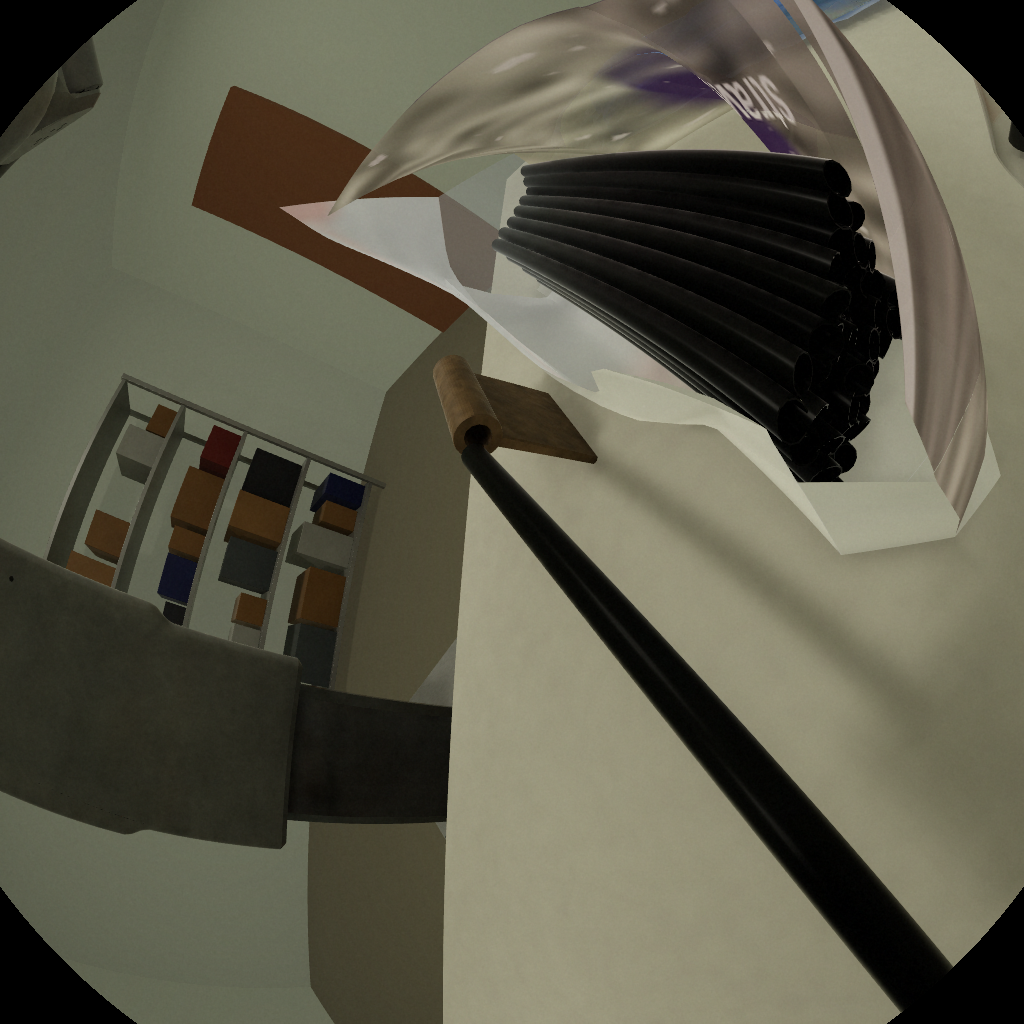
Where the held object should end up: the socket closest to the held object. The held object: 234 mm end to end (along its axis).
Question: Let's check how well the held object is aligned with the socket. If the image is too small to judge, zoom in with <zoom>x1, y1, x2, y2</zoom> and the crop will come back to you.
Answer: <zoom>420, 400, 530, 510</zoom>
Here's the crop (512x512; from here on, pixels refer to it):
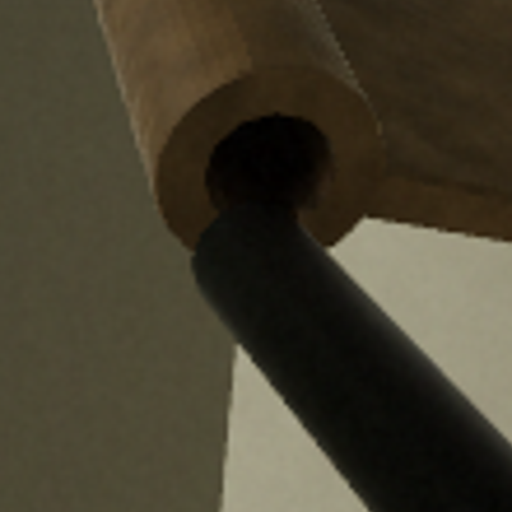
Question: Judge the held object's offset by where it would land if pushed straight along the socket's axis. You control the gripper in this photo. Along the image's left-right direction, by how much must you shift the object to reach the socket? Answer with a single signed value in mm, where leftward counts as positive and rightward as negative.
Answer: -3.7 mm
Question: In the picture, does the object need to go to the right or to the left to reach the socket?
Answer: It needs to go to the right.
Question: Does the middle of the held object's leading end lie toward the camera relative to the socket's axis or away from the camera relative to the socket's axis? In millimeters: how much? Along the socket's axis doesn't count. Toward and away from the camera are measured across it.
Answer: 1.0 mm away
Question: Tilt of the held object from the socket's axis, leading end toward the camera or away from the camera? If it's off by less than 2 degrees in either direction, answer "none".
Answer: Away
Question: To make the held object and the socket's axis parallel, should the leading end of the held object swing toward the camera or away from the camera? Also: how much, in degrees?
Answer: 8.1 degrees toward
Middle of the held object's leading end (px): (250, 258)
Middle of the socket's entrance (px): (271, 173)
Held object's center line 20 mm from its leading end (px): (348, 371)
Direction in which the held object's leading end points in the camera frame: [-0.38, -0.46, 0.80]
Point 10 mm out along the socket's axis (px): (300, 244)
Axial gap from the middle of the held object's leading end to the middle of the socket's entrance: 8.0 mm
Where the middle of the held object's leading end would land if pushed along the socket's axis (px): (229, 201)
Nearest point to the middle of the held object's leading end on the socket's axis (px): (294, 229)
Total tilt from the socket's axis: 12.7 degrees
